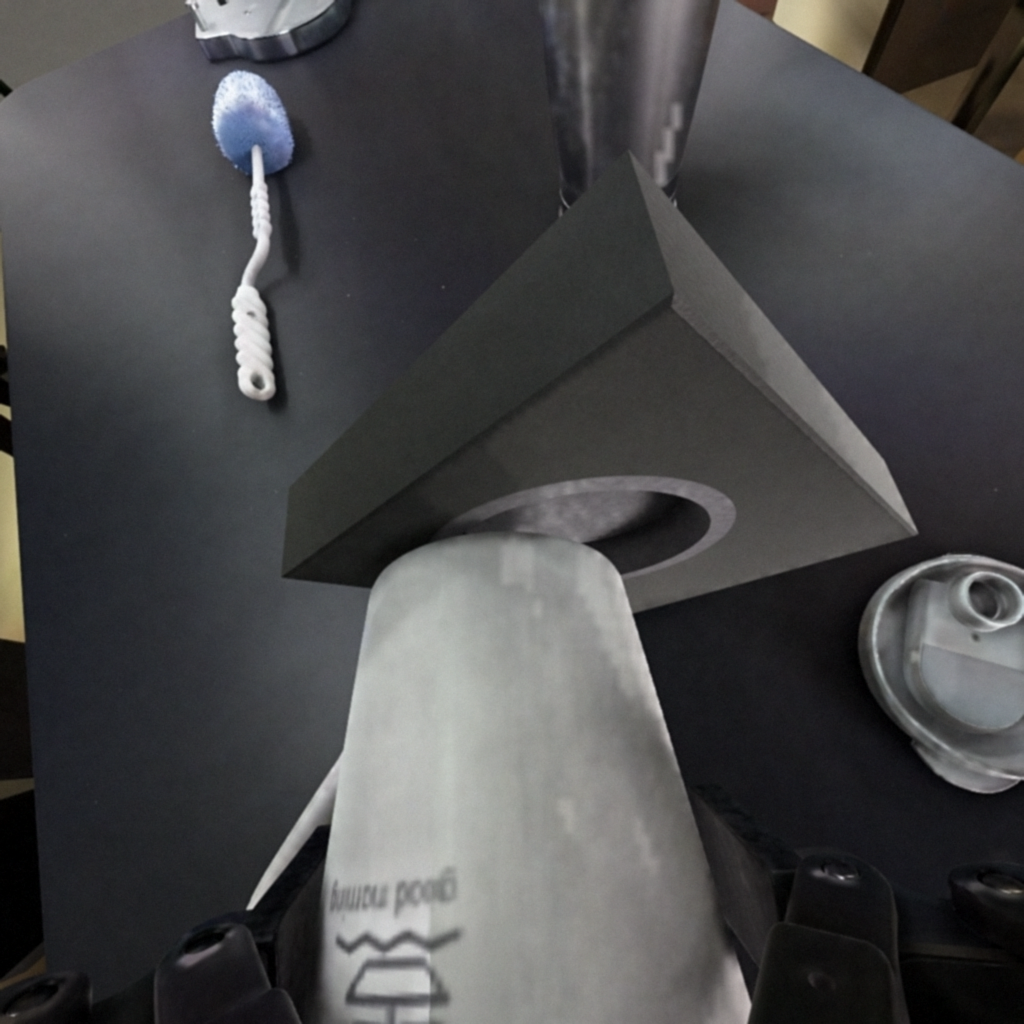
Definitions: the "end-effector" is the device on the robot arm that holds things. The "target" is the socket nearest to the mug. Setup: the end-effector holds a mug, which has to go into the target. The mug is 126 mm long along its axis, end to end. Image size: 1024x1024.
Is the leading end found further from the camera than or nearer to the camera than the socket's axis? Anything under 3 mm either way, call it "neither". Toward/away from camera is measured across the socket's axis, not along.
Further
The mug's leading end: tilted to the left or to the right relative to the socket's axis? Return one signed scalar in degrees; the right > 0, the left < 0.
0
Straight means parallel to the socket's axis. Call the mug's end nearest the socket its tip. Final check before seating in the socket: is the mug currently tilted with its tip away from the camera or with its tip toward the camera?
It is tilted with its tip 11° away from the camera.
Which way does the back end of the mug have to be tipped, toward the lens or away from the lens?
Away from the lens
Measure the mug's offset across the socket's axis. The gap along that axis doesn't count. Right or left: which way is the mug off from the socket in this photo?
It's off to the left.
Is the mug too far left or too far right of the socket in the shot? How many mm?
Left, 24.7 mm
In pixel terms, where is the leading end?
(498, 594)
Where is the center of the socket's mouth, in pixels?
(578, 548)
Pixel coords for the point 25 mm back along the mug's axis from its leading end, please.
(505, 681)
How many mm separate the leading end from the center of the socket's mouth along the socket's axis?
9.3 mm
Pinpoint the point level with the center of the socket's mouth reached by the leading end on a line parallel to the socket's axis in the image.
(495, 564)
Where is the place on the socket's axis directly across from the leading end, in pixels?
(584, 579)
